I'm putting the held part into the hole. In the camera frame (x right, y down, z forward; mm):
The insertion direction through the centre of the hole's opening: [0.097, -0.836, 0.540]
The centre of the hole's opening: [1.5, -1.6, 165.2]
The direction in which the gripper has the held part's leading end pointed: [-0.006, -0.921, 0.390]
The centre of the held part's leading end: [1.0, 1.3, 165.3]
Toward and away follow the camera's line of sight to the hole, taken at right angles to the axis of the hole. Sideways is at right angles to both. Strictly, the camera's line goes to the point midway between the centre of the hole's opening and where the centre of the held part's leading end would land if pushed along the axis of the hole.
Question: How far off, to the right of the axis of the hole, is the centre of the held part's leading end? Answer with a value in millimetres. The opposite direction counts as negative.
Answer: 0
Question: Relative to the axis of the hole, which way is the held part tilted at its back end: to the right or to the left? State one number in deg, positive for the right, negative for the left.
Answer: 6
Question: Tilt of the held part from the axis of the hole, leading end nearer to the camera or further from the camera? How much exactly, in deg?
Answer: Nearer, 10°
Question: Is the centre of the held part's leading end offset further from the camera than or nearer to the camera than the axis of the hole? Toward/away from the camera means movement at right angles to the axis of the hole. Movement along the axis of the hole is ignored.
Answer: Further
